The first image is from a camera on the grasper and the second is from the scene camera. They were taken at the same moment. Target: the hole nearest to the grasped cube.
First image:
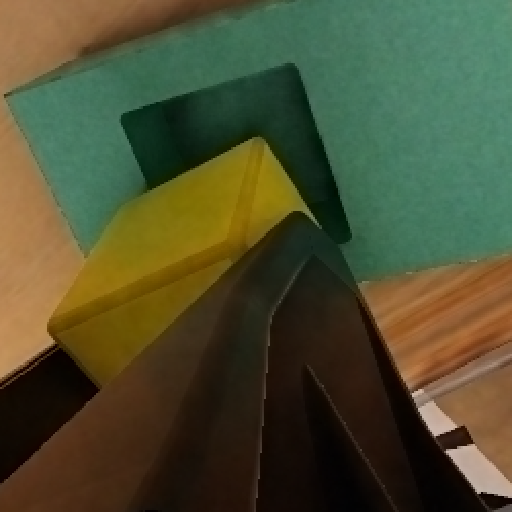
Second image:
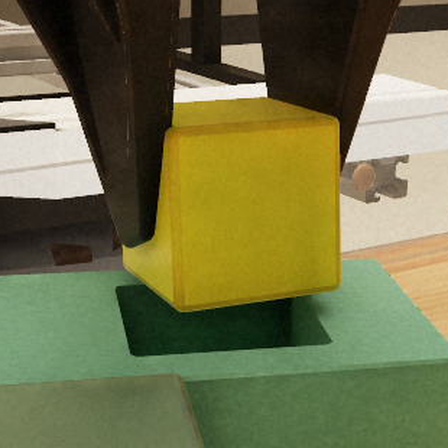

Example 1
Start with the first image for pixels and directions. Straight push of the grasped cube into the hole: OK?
Not yet. Swing the grasped cube's tail end 4 deg to the left and 2 deg toward the viewer, pivoting on its leading end. Turn it 12 deg clockwise, as seen from its tail end. Move the grasped cube 3.5 mm to the left and 9.7 mm toward the viewer. Then guide it straight in.
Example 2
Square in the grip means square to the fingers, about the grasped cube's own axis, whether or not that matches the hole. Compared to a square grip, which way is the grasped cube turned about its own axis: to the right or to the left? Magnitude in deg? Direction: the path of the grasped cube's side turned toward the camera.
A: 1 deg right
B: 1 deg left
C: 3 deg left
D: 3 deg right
D
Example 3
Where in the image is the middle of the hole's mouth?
[236, 178]
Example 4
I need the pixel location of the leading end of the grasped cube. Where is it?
[235, 238]
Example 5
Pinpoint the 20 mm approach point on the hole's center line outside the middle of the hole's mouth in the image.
[208, 243]
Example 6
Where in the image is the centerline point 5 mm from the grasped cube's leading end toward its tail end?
[231, 256]
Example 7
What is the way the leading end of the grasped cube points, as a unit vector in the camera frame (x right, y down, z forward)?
[0.10, -0.41, 0.90]
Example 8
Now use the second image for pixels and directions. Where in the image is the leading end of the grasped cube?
[229, 281]
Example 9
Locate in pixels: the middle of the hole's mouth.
[218, 313]
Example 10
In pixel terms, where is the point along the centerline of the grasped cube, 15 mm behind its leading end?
[226, 194]
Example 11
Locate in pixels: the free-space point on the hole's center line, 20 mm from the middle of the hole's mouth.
[219, 194]
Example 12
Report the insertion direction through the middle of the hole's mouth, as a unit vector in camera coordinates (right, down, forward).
[-0.04, 0.96, 0.28]
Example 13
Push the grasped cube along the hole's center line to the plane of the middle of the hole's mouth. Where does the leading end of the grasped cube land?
[229, 292]
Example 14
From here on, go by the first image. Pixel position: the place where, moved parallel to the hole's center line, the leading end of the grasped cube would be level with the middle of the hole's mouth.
[237, 232]
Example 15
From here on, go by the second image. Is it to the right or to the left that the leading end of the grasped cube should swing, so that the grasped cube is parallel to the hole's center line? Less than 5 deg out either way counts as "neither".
neither
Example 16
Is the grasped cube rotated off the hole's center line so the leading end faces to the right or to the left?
right
